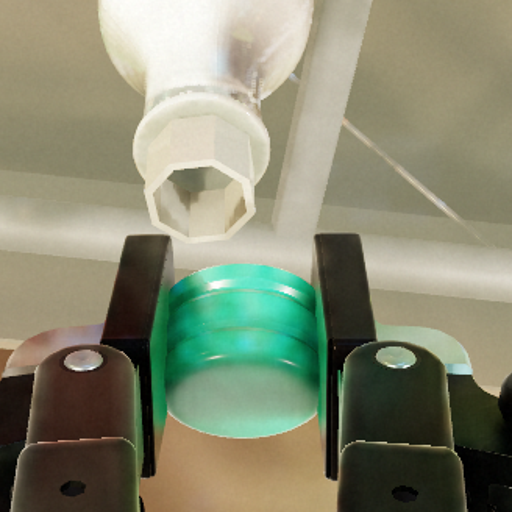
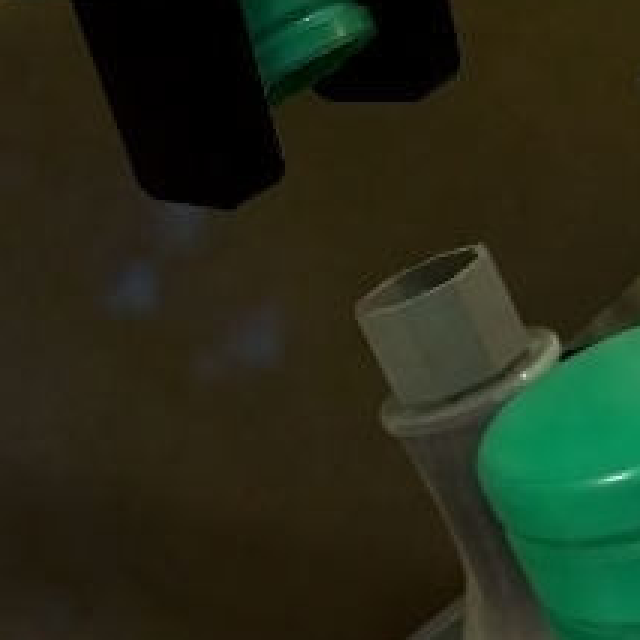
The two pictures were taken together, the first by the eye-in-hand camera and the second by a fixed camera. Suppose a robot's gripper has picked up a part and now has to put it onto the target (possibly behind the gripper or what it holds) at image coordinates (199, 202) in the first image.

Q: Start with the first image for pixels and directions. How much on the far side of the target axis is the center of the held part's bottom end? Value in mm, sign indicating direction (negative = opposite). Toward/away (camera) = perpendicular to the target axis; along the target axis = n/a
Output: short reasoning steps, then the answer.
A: The first image: leading end at (242, 310), target at (199, 202)
The second image: leading end at (288, 86), target at (420, 279)
Let g be the gap along the axis, d the offset away from the first image's camera, and s the offset to the right in the first image
s ≈ 7.3 mm
In the first image it looks 16.7 mm out along the axis: 0.64 g + 0.76 d - 0.02 s = 16.7
In the second image it looks 28.0 mm out along the axis: 0.98 g + 0.17 d - 0.12 s = 28.0
Solving: g = 30.0 mm, d = -3.1 mm
So: -3.1
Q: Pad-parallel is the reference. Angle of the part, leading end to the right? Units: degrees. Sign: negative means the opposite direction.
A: 0
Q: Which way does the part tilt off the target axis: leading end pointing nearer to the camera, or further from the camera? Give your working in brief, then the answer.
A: Leading end at (242, 310)
10 mm back along its center line: (242, 364)
If it were straight, that would be at (242, 357)
The difference has a component of 7.3 px further from the camera
At about 4.38 px/mm, that's 7.3 / 4.38 = 1.7 mm
Its rear end leans asin(1.7 / 10) = 10° that way, so its leading end points nearer to the camera
So: Nearer
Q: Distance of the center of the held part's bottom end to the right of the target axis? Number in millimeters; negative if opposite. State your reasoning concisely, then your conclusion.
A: Leading end at (242, 310), target at (199, 202)
Gap along the axis ≈ 30.1 mm
Pushed straight on, it lands at (240, 189)
Its miss has a component of 40.5 px to the right
Scale that way ≈ 5.57 px/mm
Offset = 40.5 / 5.57 = 7.3 mm
So: 7.3
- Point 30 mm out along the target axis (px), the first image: (196, 323)
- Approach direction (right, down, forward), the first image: [0.02, -0.69, 0.72]
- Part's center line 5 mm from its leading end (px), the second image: (266, 50)
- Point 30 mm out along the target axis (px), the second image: (318, 71)
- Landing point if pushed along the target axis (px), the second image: (396, 304)
